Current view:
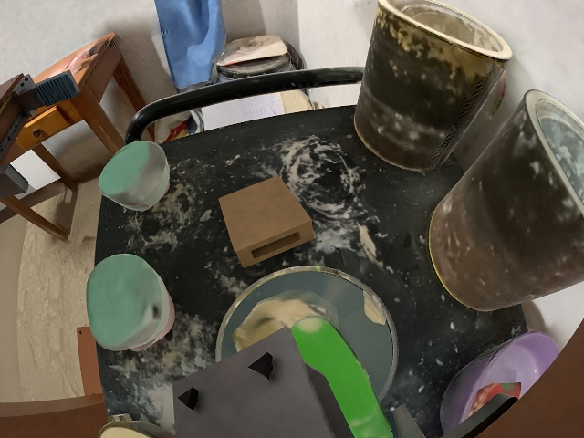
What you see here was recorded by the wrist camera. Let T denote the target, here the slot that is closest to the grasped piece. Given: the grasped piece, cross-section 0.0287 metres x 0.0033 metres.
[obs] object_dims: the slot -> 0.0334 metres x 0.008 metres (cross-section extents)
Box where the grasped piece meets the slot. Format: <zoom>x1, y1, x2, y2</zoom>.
<zoom>100, 98, 440, 438</zoom>
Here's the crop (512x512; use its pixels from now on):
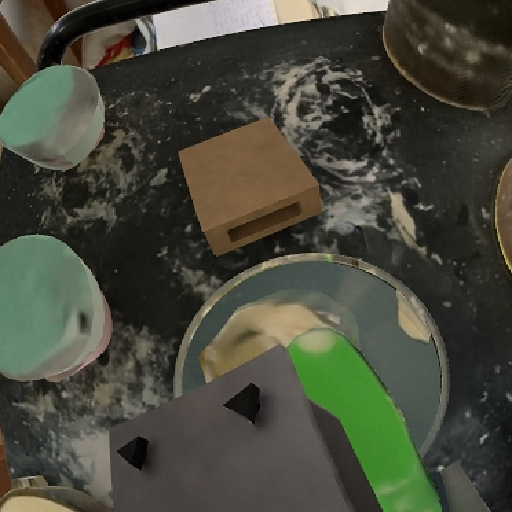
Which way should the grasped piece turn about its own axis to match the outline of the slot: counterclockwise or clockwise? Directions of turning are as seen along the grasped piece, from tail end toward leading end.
counterclockwise
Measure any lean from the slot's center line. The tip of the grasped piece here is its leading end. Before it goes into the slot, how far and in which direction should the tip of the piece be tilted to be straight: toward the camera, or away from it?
9° away from the camera
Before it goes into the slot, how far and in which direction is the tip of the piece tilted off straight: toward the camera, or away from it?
9° toward the camera
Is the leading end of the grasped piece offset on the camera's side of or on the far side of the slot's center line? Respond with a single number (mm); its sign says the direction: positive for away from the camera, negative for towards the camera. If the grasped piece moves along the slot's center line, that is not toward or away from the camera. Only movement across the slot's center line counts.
0.0
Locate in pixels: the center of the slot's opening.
x=265, y=222
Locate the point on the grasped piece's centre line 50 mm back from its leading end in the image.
x=380, y=460
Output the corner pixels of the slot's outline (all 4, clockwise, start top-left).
x=226, y=231, x=300, y=200, x=303, y=213, x=231, y=243
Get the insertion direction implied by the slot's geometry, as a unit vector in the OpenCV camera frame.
[-0.38, -0.58, 0.73]
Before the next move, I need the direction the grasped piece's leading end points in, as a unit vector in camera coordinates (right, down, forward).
[-0.42, -0.67, 0.61]
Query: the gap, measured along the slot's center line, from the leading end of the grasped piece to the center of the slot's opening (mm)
53.6 mm
